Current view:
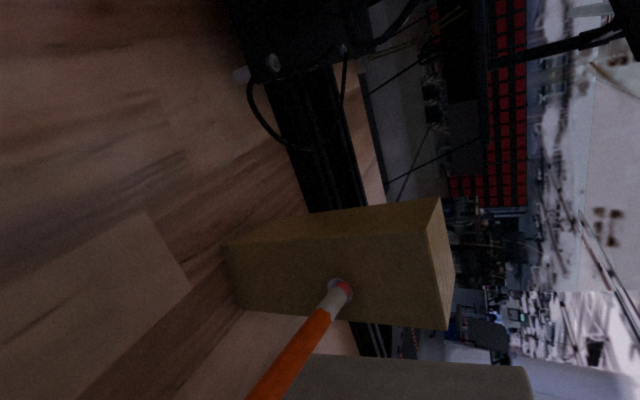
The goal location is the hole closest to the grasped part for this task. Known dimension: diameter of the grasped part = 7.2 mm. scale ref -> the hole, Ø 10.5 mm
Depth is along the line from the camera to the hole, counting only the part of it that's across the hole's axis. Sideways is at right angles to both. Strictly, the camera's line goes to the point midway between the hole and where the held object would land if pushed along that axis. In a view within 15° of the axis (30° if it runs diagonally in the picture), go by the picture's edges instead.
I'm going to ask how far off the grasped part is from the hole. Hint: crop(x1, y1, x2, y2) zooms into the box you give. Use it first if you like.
crop(300, 220, 410, 330)
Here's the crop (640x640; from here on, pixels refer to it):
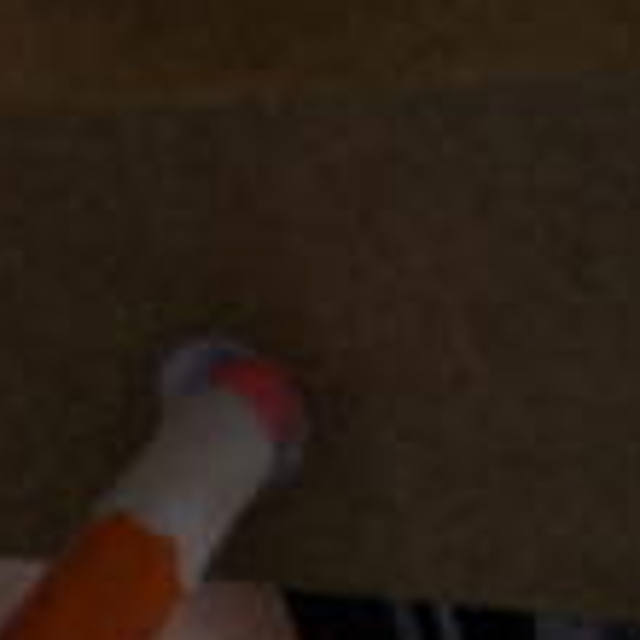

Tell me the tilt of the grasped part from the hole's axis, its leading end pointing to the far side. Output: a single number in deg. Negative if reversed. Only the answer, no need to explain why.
3

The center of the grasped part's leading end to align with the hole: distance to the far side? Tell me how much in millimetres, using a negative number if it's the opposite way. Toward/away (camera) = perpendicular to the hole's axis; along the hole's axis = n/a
6.2

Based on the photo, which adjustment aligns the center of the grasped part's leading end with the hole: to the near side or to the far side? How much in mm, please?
6.2 mm to the far side

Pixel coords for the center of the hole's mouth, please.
[230, 412]

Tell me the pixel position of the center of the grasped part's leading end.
[256, 392]

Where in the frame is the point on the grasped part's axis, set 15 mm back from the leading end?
[161, 522]

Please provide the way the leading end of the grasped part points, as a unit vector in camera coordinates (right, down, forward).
[0.45, -0.26, 0.85]

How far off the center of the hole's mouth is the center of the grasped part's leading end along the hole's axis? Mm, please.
3.5 mm

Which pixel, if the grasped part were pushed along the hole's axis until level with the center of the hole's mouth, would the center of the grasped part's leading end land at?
[276, 364]
